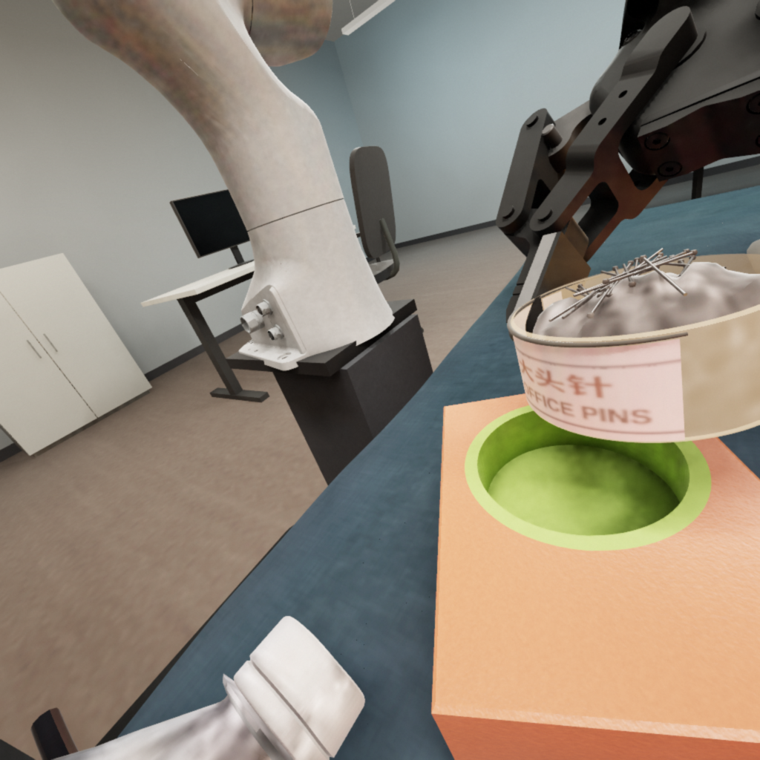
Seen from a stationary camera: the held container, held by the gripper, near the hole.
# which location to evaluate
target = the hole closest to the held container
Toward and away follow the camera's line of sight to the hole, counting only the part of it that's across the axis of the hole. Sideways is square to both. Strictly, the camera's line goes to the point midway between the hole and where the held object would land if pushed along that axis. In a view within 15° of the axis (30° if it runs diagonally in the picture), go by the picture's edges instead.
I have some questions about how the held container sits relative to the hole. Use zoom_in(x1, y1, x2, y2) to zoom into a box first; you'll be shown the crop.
zoom_in(290, 170, 760, 640)
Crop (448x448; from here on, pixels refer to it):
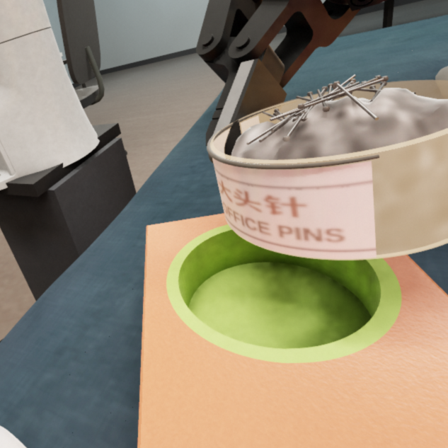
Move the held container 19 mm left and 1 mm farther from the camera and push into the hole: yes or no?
No. Tilt the held container's tail end 4.0° right and 4.0° closer to the camera, pivoting on its bottom. Then make that move, and push it straight in.
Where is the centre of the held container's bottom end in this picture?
(333, 201)
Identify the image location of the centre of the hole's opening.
(266, 274)
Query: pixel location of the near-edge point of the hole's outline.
(262, 346)
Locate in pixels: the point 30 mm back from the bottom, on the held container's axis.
(323, 98)
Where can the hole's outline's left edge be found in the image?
(180, 268)
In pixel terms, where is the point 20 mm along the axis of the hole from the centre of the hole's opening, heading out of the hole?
(262, 227)
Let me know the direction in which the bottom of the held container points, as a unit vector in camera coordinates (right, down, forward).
[0.32, 0.88, 0.34]
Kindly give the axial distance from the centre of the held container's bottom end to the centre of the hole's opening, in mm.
30 mm
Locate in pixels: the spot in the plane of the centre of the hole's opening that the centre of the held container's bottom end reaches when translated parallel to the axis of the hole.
(332, 281)
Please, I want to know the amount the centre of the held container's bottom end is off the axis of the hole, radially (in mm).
19 mm
